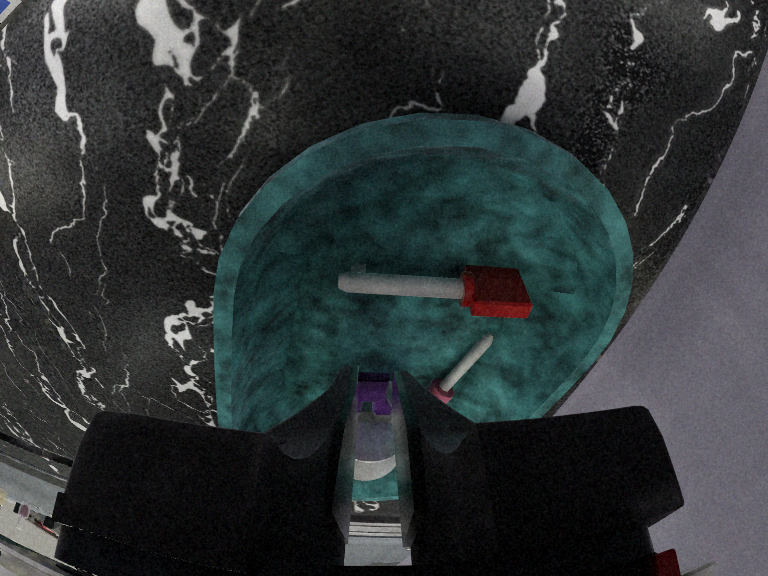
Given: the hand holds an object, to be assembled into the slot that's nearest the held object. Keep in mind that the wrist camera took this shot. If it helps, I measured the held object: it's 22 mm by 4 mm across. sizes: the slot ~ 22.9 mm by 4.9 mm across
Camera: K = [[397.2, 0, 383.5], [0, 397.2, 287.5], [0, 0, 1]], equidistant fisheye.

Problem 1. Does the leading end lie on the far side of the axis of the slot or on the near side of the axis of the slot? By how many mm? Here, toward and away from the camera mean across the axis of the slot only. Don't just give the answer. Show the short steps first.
Leading end at (366, 411), slot at (369, 417)
Gap along the axis ≈ 0.5 mm
Pushed straight in, it lands at (366, 412)
Its miss has a component of 4.6 px to the far side
Scale that way ≈ 2.03 px/mm
Offset = 4.6 / 2.03 = 2.3 mm
So: 2.3 mm to the far side
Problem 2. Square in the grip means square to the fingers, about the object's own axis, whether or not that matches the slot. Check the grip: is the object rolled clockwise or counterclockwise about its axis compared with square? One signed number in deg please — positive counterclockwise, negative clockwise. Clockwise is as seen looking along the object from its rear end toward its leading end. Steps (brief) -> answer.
Across its leading end, its midline runs from (342, 411) to (390, 411)
Square in the fingers, that would run from (342, 410) to (390, 412)
So it's rolled about 1° counterclockwise
So: 1
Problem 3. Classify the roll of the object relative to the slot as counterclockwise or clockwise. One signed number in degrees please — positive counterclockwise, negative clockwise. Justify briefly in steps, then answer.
Across its leading end, its midline runs from (342, 411) to (390, 411)
Matched to the slot, that would run from (342, 410) to (390, 412)
So it's rolled about 1° counterclockwise
So: 1
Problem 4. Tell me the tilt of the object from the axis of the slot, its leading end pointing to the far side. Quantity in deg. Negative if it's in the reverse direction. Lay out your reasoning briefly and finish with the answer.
Leading end at (366, 411)
30 mm back along its center line: (369, 384)
If it were straight, that would be at (370, 385)
The difference has a component of 1.0 px to the far side
At about 2.32 px/mm, that's 1.0 / 2.32 = 0.4 mm
Its rear end leans asin(0.4 / 30) = 1° that way, so its leading end points to the near side
So: -1
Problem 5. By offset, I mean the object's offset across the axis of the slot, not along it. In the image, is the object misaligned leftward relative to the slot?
Yes
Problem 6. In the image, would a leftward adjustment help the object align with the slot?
No
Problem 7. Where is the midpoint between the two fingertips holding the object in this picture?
(370, 360)
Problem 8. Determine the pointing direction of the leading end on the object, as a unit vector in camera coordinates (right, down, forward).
[-0.08, 0.63, 0.77]
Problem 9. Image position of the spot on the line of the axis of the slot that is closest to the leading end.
(369, 416)
